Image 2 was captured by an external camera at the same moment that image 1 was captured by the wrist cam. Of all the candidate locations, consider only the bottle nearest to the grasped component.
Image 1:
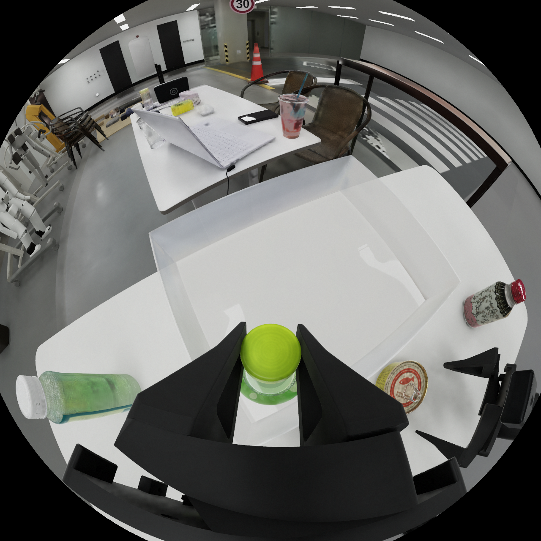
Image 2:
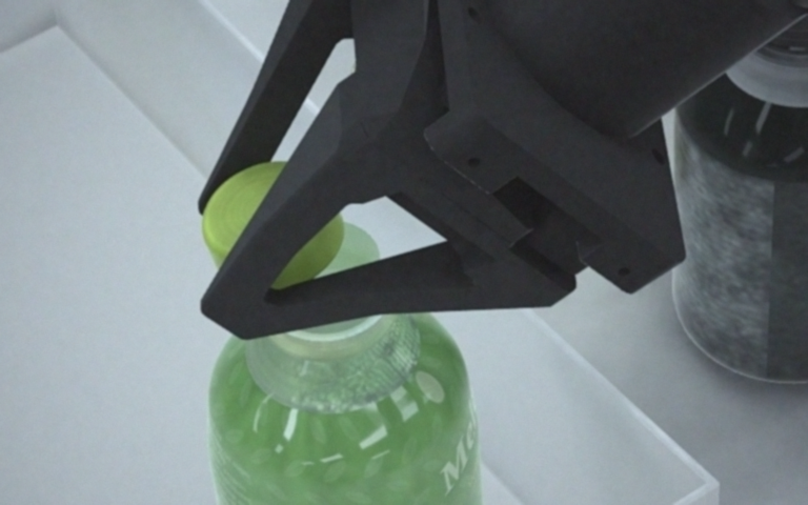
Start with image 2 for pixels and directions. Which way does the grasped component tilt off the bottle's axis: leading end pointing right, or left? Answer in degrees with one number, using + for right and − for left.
+12.6
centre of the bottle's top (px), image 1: (270, 371)
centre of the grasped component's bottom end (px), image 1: (270, 356)
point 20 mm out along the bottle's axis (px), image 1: (269, 375)
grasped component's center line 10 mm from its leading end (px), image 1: (270, 351)
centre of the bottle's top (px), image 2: (323, 260)
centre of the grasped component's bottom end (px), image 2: (279, 242)
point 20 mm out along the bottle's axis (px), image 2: (315, 198)
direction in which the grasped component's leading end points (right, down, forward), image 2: [0.27, 0.65, 0.71]
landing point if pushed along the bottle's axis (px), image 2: (282, 264)
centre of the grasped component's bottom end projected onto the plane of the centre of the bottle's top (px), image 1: (270, 356)
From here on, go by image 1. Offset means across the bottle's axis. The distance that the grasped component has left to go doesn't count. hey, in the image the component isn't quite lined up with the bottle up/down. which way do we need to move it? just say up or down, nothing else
down
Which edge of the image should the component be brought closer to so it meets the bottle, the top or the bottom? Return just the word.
bottom
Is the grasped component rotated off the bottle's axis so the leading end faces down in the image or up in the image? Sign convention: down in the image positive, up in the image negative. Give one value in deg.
+12.6
